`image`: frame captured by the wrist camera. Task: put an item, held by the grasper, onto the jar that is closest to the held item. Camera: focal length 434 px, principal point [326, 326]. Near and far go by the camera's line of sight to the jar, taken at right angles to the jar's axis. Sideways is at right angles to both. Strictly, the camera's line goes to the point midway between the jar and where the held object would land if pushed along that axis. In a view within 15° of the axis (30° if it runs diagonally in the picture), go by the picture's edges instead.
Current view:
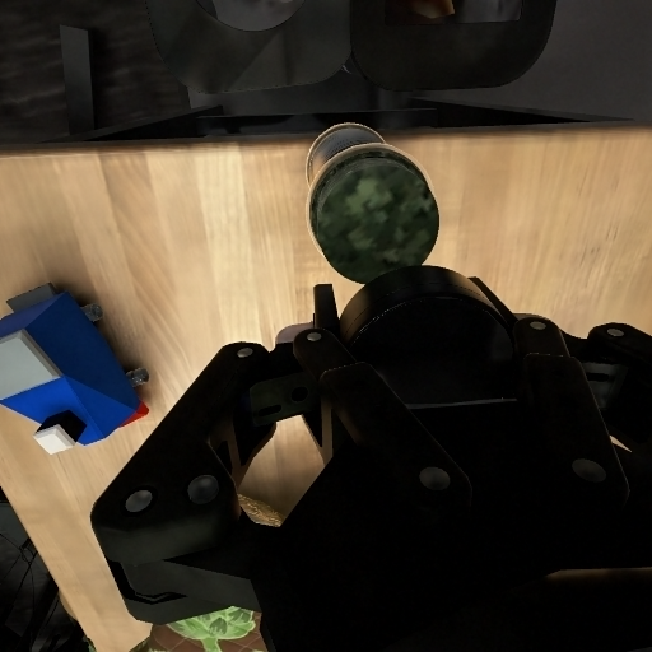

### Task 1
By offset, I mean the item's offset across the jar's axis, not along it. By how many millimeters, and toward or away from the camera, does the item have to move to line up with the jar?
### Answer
28 mm toward the camera.
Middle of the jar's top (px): [378, 229]
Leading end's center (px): [413, 338]
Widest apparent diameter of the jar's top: 125 px
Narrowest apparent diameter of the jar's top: 116 px
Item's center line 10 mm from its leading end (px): [420, 356]
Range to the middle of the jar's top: 15.2 cm
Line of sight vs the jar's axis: 18.9°
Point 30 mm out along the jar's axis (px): [394, 260]
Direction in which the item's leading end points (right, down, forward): [-0.04, -0.49, 0.87]
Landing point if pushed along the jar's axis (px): [397, 301]
